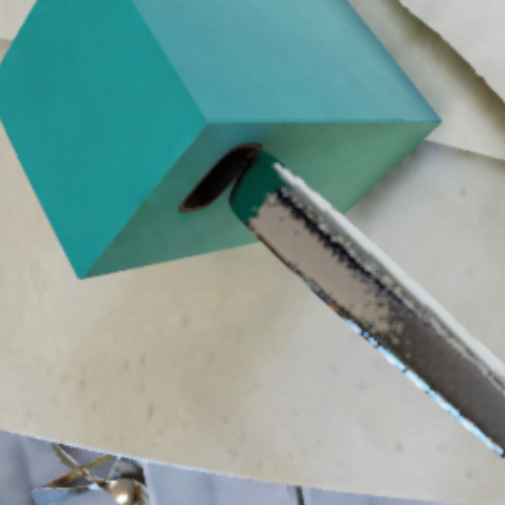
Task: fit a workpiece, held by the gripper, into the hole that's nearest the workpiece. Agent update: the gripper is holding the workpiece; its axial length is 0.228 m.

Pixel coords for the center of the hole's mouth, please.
(219, 178)
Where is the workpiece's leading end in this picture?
(242, 174)
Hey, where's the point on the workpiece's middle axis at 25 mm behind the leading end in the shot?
(323, 250)
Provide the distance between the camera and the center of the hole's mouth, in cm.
15.1 cm
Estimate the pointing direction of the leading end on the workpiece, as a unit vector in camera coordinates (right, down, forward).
[-0.67, -0.56, 0.48]
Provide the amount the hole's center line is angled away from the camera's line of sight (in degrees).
68
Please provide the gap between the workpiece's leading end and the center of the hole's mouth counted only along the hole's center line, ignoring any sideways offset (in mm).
2.0
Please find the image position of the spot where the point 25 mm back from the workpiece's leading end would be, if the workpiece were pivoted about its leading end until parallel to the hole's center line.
(310, 278)
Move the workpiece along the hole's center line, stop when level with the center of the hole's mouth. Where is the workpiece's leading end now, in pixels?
(237, 166)
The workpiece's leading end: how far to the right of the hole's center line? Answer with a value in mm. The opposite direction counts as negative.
4.2
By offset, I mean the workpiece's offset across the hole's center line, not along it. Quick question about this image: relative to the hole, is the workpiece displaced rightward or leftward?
It's displaced rightward.
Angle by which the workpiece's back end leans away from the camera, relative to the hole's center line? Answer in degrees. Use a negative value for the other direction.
-16
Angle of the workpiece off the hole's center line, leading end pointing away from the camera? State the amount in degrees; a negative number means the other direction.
16
